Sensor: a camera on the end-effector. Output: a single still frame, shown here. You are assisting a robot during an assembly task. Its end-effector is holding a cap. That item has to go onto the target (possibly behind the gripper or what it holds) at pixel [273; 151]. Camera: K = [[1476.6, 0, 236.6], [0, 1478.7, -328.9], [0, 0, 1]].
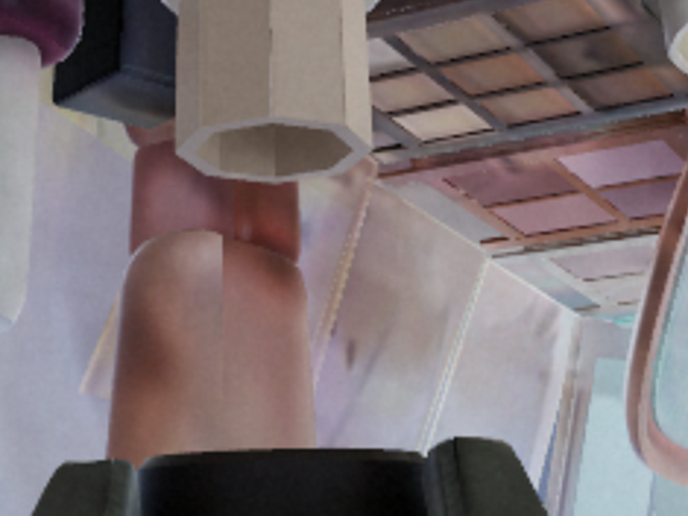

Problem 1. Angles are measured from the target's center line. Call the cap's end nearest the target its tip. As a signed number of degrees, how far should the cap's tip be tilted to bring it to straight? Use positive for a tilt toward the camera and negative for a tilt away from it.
-6°
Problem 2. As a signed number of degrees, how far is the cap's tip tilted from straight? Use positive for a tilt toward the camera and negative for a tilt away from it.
+6°
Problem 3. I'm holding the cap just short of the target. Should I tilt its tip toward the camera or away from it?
Away from the camera.
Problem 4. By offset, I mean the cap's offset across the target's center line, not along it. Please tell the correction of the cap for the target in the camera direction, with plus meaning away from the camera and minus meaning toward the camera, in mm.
+3.1 mm
